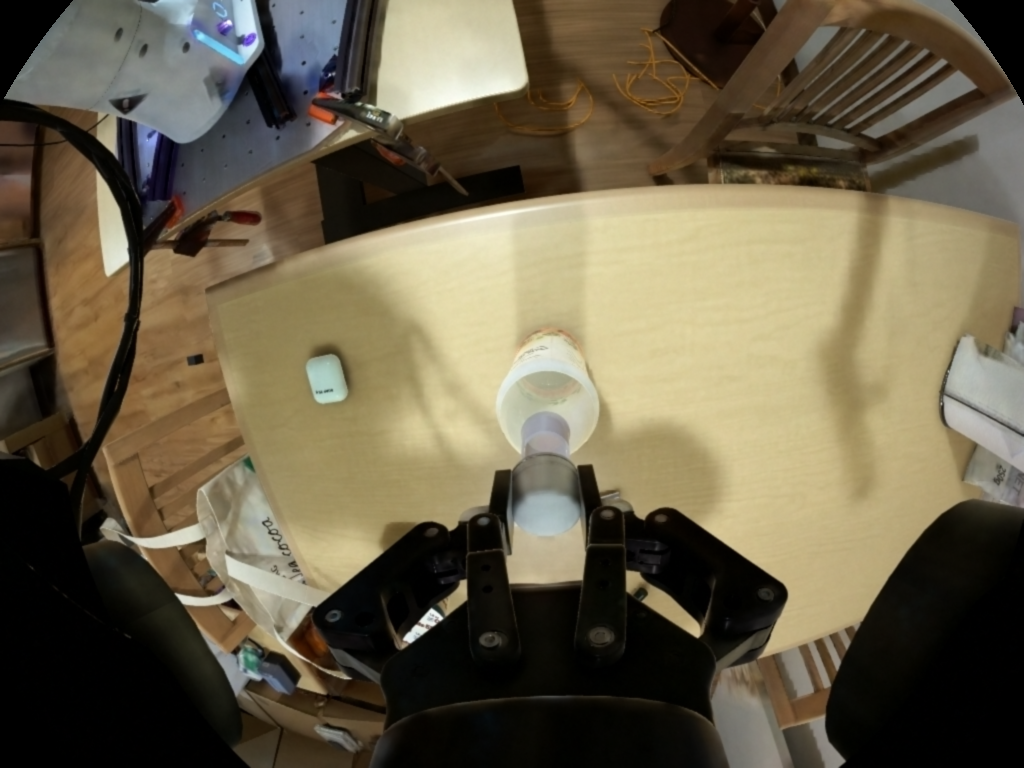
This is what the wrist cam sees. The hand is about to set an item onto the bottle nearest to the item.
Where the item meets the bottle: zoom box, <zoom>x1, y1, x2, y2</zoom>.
<zoom>490, 400, 620, 530</zoom>
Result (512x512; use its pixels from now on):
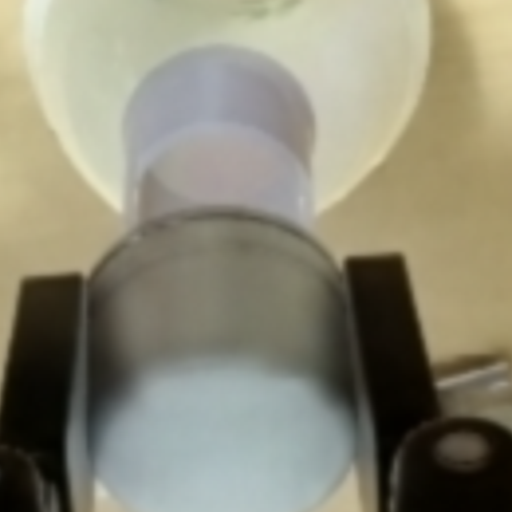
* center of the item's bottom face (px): [213, 305]
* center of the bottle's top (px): [219, 210]
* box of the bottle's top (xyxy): [122, 121, 316, 293]
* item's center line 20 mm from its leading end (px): [217, 426]
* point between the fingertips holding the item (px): [217, 335]
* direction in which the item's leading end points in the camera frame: [0.04, -0.47, 0.88]
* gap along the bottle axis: 19 mm
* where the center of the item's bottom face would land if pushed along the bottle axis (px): [216, 232]
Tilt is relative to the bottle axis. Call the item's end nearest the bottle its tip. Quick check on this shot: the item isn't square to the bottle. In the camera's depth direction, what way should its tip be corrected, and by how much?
Away from the camera, 11°
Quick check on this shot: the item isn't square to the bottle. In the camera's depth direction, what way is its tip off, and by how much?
Toward the camera, 11°
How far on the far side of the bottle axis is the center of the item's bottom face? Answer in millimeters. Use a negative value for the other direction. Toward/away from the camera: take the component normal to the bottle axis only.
3
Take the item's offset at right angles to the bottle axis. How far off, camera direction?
3 mm too far from the camera.
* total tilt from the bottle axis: 12°
